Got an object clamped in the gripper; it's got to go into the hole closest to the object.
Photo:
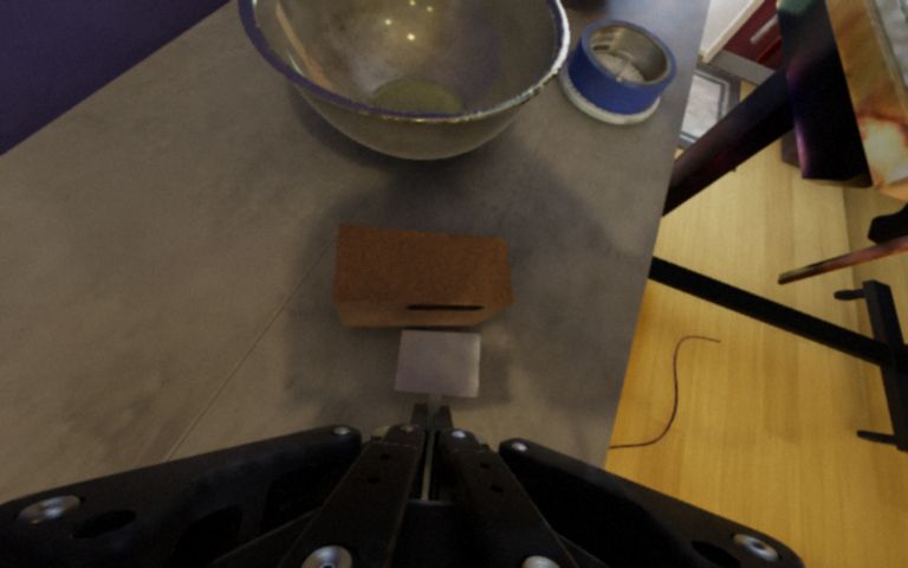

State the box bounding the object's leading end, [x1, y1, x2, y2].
[402, 329, 480, 335]
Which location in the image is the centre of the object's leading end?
(440, 332)
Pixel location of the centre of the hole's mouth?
(446, 307)
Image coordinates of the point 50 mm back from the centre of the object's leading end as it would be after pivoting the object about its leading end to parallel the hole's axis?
(445, 455)
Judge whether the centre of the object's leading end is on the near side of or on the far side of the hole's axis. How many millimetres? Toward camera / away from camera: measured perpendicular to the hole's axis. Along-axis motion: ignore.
Can't tell exactly from this view: probably between 9 mm to the near side and 2 mm to the far side. I'd look again from closer, or from another side.
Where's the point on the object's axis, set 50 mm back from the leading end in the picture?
(429, 455)
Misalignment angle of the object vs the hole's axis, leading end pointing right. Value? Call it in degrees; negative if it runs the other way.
8
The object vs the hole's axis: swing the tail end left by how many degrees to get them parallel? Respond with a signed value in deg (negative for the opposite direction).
-8
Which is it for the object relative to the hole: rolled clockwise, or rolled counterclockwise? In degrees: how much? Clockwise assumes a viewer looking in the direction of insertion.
counterclockwise, 25°
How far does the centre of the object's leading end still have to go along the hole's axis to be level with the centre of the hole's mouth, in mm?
12 mm
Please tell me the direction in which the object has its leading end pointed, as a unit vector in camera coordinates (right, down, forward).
[0.07, -0.95, 0.31]
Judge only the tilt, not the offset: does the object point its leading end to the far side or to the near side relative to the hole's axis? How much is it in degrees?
0°
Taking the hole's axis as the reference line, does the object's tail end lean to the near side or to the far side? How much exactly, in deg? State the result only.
0°
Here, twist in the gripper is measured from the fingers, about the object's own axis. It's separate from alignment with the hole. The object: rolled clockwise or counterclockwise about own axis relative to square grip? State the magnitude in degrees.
counterclockwise, 14°
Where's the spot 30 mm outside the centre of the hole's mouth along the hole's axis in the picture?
(449, 372)
